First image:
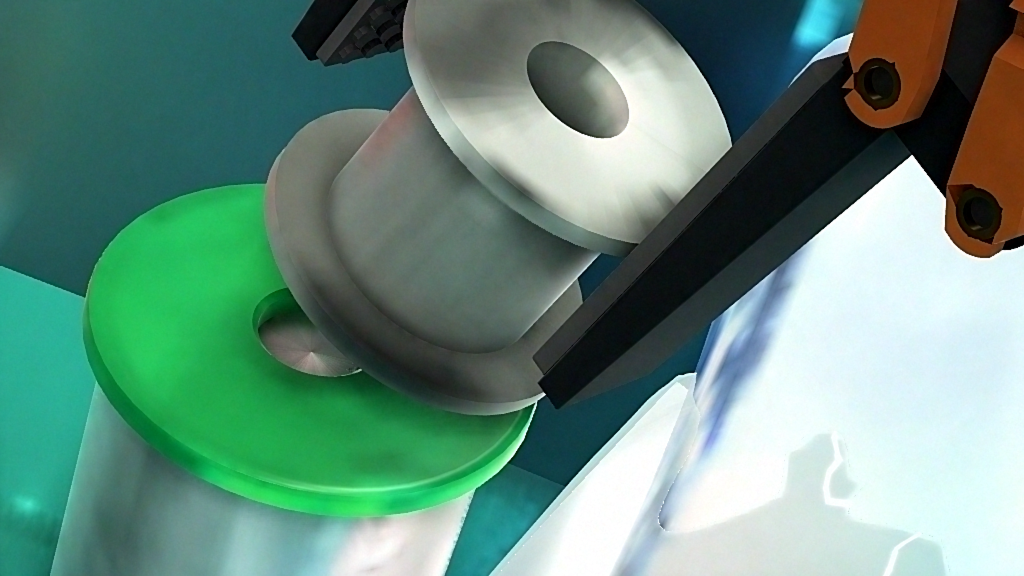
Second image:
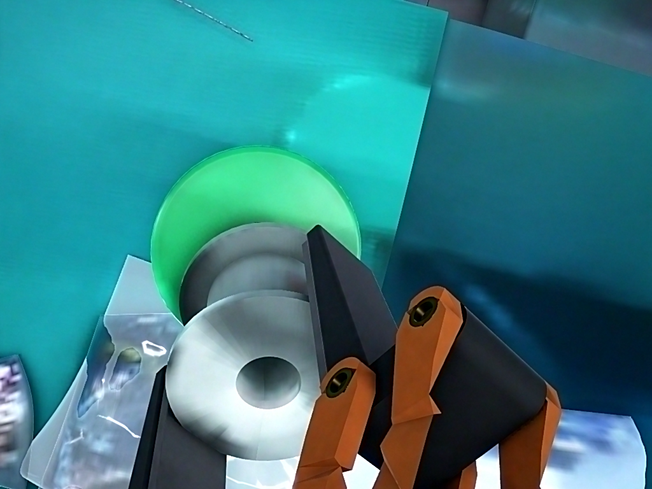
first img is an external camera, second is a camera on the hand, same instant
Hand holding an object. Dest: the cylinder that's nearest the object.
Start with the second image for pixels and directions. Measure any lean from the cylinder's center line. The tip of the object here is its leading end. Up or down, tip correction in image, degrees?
Down 18.4°

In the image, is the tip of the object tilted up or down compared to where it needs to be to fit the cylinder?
up

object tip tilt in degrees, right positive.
5.4

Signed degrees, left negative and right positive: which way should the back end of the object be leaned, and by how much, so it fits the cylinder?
+5.4°
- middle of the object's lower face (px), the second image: [266, 299]
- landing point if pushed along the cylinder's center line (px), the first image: [397, 345]
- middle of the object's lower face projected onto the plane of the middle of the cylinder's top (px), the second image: [261, 288]

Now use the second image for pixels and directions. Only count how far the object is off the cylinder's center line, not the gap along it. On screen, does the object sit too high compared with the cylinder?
No
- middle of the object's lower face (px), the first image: [421, 264]
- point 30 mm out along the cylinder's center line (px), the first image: [363, 167]
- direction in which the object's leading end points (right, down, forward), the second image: [-0.08, -0.45, 0.89]
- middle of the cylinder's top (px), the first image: [317, 330]
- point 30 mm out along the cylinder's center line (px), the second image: [269, 269]
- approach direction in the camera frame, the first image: [-0.25, 0.74, 0.62]
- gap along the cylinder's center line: 15 mm
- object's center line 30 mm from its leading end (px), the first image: [538, 134]
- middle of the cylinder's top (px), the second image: [258, 252]
